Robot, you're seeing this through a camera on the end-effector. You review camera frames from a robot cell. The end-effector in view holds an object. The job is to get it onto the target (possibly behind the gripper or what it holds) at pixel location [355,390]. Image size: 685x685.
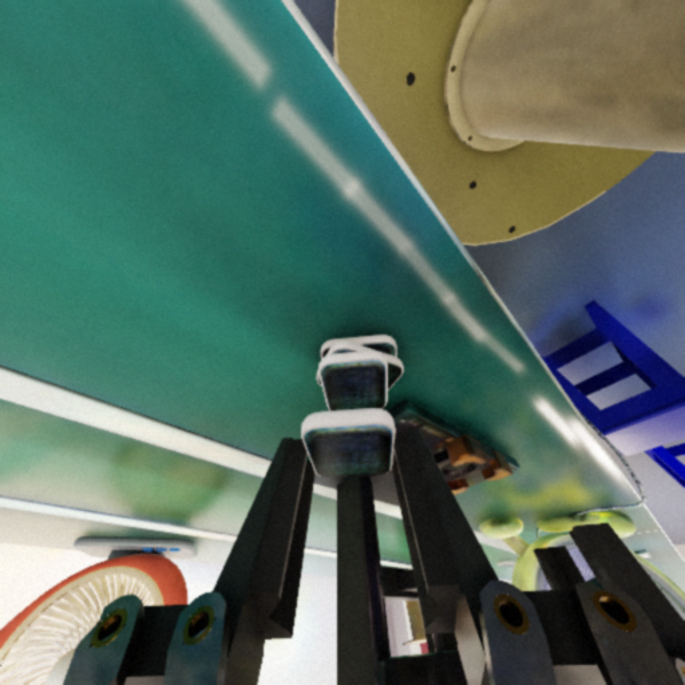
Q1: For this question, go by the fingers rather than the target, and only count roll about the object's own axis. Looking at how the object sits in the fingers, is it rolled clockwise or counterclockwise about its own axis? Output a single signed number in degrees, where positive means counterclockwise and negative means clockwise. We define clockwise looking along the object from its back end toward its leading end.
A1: 0
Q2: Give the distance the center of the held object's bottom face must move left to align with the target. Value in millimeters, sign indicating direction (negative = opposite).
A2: -4.4
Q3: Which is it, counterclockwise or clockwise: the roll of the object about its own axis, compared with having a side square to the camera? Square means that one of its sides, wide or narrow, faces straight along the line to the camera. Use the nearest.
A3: counterclockwise
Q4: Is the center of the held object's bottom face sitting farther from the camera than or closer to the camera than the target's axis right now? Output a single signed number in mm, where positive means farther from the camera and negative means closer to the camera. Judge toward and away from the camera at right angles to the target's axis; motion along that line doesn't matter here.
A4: -7.7
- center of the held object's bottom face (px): (349, 433)
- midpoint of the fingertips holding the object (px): (351, 453)
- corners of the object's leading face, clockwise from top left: (309, 409), (383, 404), (382, 452), (323, 455)
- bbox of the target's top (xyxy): [319, 359, 387, 414]
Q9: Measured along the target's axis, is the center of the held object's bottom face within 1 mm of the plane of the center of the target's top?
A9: no
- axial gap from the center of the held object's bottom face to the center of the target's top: 30.6 mm
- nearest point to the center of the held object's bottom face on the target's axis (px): (359, 440)
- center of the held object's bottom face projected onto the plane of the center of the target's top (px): (347, 381)
